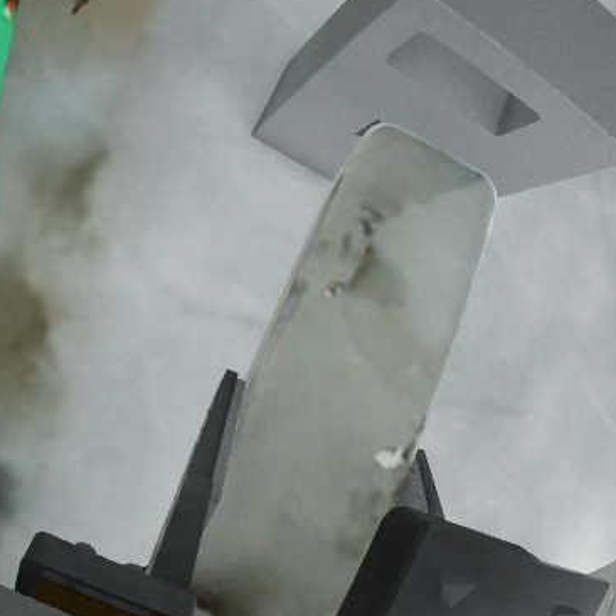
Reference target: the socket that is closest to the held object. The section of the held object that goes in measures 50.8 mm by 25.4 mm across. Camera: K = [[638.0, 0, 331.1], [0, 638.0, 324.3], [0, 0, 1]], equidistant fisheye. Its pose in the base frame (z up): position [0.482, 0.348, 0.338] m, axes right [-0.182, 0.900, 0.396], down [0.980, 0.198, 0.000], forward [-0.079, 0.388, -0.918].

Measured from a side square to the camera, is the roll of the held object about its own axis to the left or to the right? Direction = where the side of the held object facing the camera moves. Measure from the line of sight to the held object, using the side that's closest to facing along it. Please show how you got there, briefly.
Across its leading end, its midline runs from [373, 135] to [476, 190]
Square to the camera, that would run from [370, 142] to [481, 184]
So it's rolled about 14° to the right
Final answer: right
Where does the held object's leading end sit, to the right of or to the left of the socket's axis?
left
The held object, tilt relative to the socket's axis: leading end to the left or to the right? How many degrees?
left, 1°
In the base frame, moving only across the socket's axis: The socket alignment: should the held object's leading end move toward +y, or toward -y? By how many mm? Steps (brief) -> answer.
Move to the right ≈ 2.4 mm, along [0.20, 0.89, 0.41]
Move further from the camera ≈ -12.5 mm, along [0.09, 0.40, -0.91]
y: 2.4 × 0.89 + -12.5 × 0.4 = -2.9 mm
Final answer: -y, 2.9 mm
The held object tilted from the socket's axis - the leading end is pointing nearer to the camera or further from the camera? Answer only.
further
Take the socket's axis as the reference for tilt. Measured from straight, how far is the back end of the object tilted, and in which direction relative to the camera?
7°, toward the camera
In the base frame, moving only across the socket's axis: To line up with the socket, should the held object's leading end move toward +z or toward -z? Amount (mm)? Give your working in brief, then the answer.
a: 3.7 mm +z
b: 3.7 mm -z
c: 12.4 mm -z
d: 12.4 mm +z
Move to the right ≈ 2.4 mm, along [0.20, 0.89, 0.41]
Move further from the camera ≈ -12.5 mm, along [0.09, 0.40, -0.91]
z: 2.4 × 0.41 + -12.5 × -0.91 = 12.4 mm
Final answer: d
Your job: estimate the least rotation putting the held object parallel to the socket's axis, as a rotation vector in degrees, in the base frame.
[2, 7, 2]
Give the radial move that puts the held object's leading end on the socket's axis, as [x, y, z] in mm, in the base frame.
[-0.7, -2.9, 12.4]
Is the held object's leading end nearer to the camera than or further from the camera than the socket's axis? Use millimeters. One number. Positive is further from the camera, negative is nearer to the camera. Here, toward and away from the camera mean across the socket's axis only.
12.5
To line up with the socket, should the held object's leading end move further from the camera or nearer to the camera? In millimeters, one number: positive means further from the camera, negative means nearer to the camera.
-12.5
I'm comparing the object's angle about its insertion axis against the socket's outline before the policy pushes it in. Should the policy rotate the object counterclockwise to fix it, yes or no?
No.
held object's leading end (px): [426, 163]
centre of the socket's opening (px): [463, 87]
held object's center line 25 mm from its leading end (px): [403, 224]
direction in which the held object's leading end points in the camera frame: [0.36, -0.89, 0.28]
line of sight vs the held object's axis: 57°
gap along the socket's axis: 25.9 mm
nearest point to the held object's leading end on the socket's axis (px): [439, 149]
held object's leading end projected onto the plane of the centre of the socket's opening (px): [449, 102]
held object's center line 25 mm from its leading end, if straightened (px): [400, 227]
